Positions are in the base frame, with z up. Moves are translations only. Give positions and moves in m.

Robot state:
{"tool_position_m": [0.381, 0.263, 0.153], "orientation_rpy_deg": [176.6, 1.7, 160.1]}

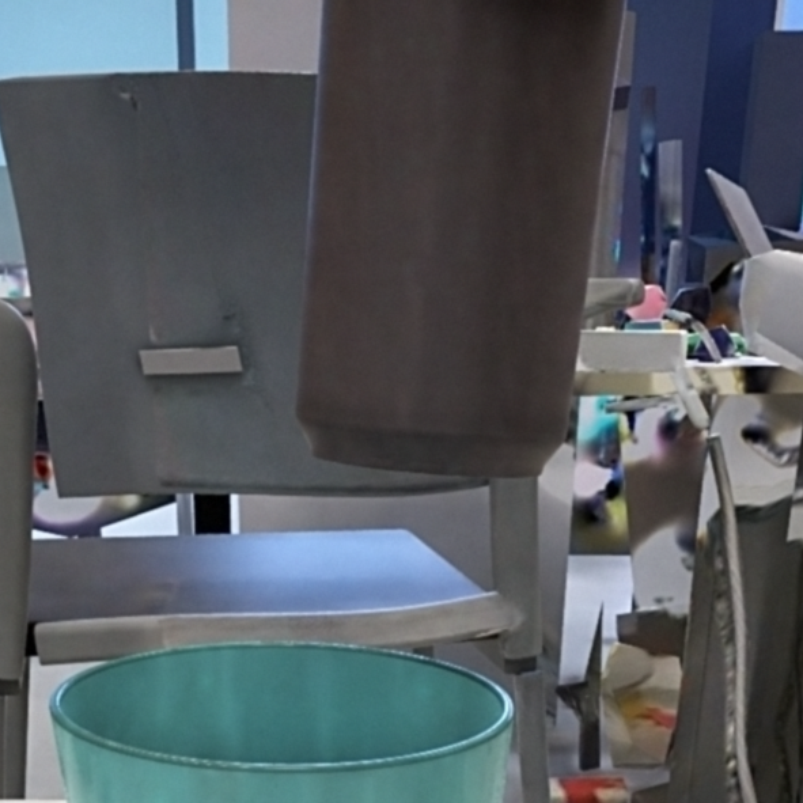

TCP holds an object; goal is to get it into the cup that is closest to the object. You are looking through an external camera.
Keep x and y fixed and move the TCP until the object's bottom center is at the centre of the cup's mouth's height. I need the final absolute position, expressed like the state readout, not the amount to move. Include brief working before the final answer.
Now at [0.381, 0.263, 0.153]
Move by [0.000, 0.000, -0.022]
x: 0.381 + 0.000 = 0.381
y: 0.263 + 0.000 = 0.263
z: 0.153 - 0.022 = 0.131
Answer: [0.381, 0.263, 0.131]

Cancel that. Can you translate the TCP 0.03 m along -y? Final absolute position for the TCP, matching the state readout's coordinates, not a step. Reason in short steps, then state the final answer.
Now at [0.381, 0.263, 0.153]
Move by [0.000, -0.030, 0.000]
x: 0.381 + 0.000 = 0.381
y: 0.263 - 0.030 = 0.233
z: 0.153 + 0.000 = 0.153
Answer: [0.381, 0.233, 0.153]
